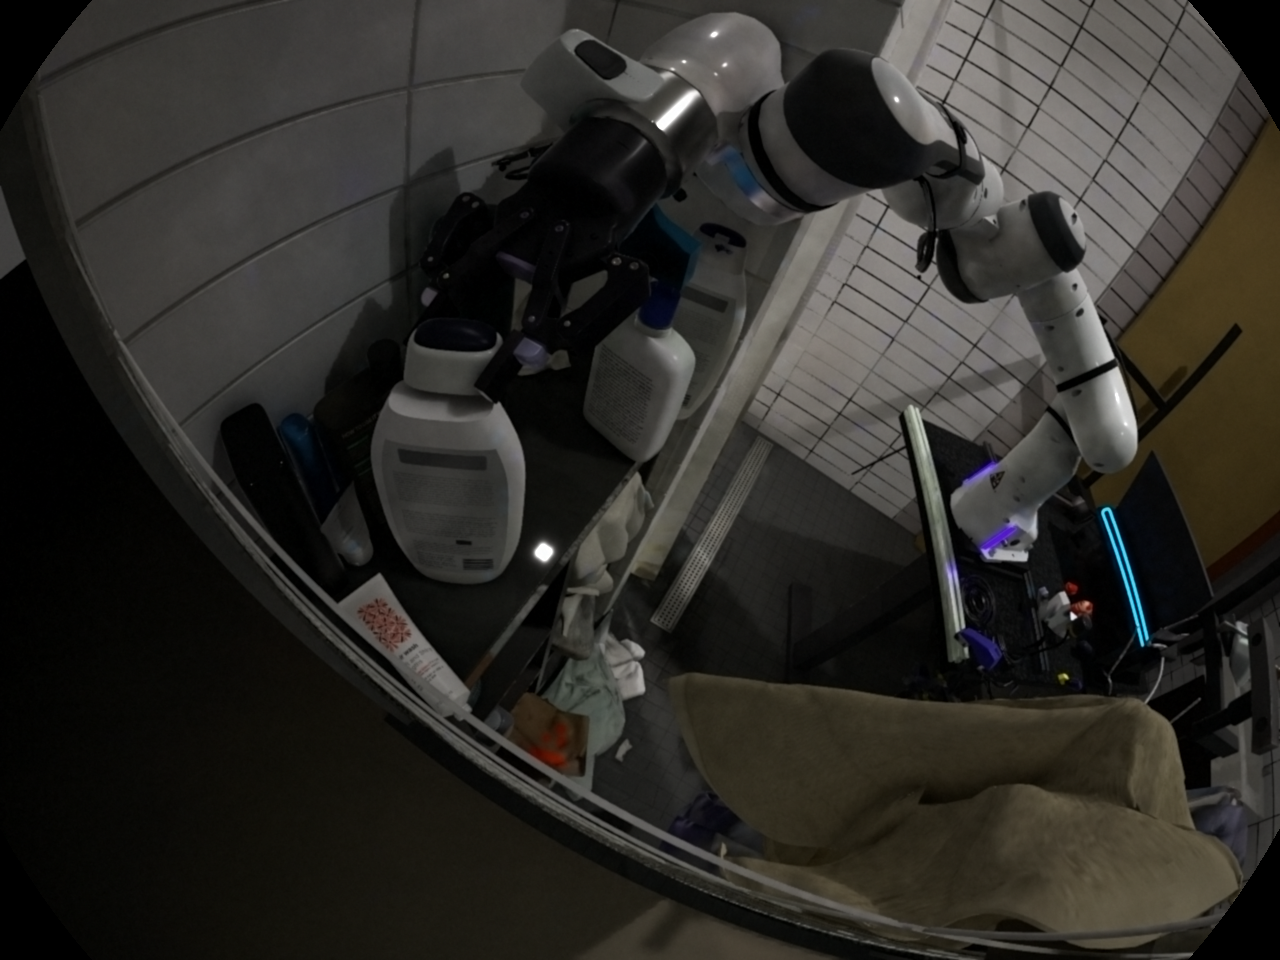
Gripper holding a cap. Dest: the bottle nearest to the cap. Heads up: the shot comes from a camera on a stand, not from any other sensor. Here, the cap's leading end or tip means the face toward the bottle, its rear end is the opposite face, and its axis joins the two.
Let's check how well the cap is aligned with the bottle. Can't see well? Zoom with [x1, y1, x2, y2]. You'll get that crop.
[320, 270, 570, 520]
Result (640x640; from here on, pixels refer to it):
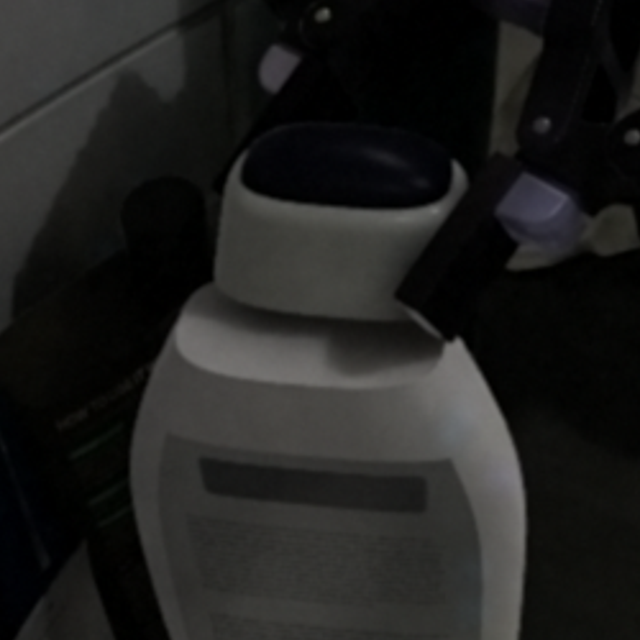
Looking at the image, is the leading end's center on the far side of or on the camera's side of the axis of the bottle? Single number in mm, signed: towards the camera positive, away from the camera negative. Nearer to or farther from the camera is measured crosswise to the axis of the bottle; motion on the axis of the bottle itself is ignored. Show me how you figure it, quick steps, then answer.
Leading end at (347, 268), bottle at (310, 328)
Gap along the axis ≈ 5.9 mm
Pushed straight on, it lands at (347, 287)
Its miss has a component of 38.3 px away from the camera
Scale that way ≈ 3.21 px/mm
Offset = 38.3 / 3.21 = 11.9 mm
Answer: -11.9
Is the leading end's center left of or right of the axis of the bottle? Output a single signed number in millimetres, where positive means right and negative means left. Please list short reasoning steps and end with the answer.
Leading end at (347, 268), bottle at (310, 328)
Gap along the axis ≈ 5.9 mm
Pushed straight on, it lands at (347, 287)
Its miss has a component of 39.3 px right
Scale that way ≈ 4.48 px/mm
Offset = 39.3 / 4.48 = 8.8 mm
Answer: +8.8
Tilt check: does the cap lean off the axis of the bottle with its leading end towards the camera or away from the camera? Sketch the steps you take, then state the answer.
If it were straight, the cap would be seen about 47° from end-on
It's seen about 50° from end-on
Its rear end leans 50 - 47 = 3° away from the camera, so its leading end points towards the camera
Answer: towards
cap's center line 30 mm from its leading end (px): (346, 156)
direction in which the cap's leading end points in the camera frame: [-0.24, 0.62, 0.75]
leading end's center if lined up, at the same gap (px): (309, 309)
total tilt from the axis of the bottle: 3 degrees
